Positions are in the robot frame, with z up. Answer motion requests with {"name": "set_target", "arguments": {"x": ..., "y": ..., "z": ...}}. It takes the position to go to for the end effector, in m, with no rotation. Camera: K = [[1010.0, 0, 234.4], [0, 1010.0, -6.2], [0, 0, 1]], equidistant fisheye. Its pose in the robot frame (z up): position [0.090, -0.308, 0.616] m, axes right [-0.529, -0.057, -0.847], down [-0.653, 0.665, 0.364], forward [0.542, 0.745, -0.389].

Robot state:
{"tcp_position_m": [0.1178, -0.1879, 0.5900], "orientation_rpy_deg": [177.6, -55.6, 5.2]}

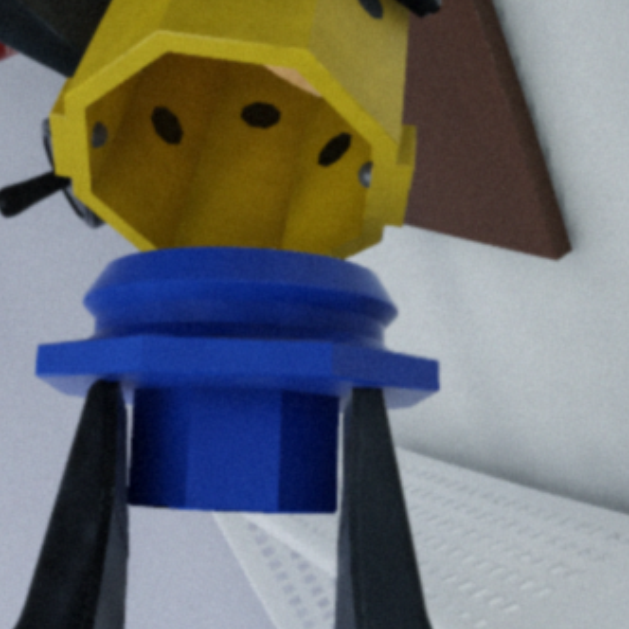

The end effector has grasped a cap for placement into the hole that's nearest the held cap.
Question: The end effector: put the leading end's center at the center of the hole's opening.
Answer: {"name": "set_target", "arguments": {"x": 0.1346, "y": -0.1828, "z": 0.5815}}
